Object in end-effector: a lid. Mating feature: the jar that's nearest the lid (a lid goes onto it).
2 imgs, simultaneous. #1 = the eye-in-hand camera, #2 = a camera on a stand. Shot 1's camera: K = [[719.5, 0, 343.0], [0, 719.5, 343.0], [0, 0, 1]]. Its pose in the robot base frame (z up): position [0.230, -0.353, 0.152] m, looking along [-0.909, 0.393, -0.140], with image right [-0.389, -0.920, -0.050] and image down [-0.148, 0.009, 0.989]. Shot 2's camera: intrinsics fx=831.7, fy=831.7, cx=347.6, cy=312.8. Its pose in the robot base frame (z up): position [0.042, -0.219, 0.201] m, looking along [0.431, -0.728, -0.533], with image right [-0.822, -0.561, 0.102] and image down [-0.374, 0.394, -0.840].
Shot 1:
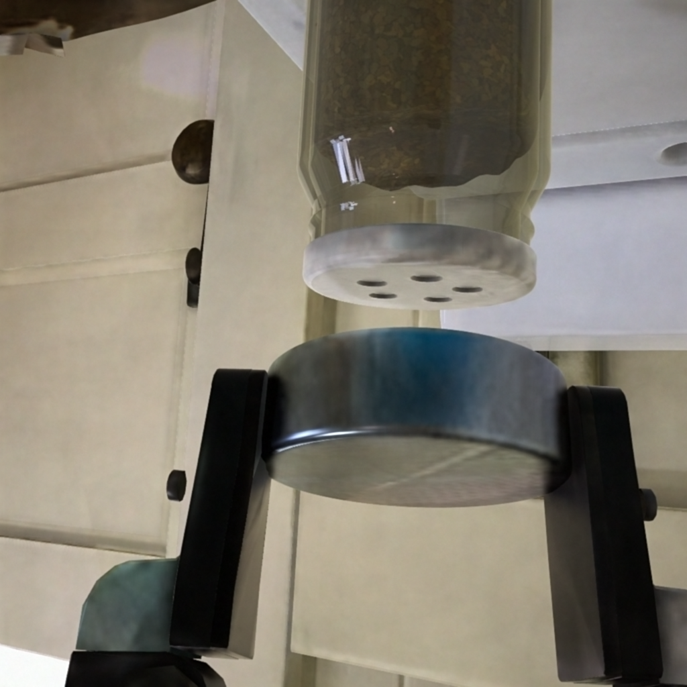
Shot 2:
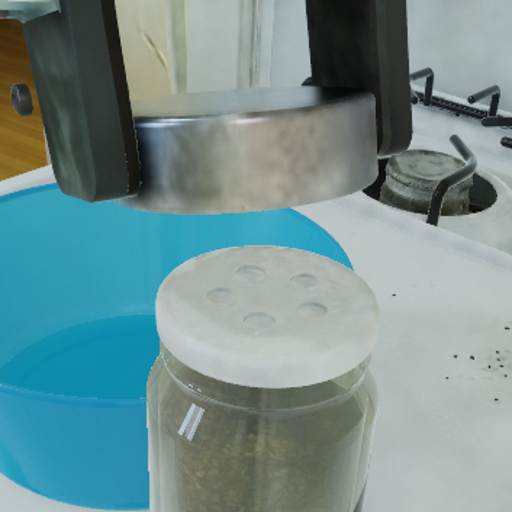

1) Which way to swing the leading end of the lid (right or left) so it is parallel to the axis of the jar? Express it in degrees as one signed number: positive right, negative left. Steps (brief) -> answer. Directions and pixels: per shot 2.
Leading end at (246, 184)
10 mm back along its center line: (240, 124)
If it were straight, that would be at (248, 127)
The difference has a component of 8.6 px left
At about 6.18 px/mm, that's 8.6 / 6.18 = 1.4 mm
Its tail end leans asin(1.4 / 10) = 8° that way, so its leading end points right
=> -8

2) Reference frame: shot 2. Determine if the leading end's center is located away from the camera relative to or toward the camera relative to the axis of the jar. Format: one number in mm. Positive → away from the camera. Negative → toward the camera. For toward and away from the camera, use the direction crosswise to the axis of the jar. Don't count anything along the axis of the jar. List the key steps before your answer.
Shot 2: leading end at (246, 184), jar at (269, 295)
Shot 1: leading end at (413, 386), jar at (417, 289)
Let g be the gap along the axis, d the offset away from shot 2's camera, and s the offset to the right in shot 2
s ≈ -5.0 mm
In shot 2 it looks 18.3 mm out along the axis: 0.85 g + 0.52 d + 0.01 s = 18.3
In shot 1 it looks 14.8 mm out along the axis: 0.98 g - 0.18 d + 0.12 s = 14.8
Solving: g = 17.1 mm, d = 7.4 mm
=> 7.4

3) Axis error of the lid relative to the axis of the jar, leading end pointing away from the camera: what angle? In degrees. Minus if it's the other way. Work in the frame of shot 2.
-13
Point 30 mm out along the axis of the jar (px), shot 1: (410, 471)
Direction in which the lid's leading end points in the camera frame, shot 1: [0.06, -0.92, 0.40]
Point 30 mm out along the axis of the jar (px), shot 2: (280, 128)
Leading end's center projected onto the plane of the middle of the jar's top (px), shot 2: (242, 272)
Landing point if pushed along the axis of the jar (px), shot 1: (417, 277)
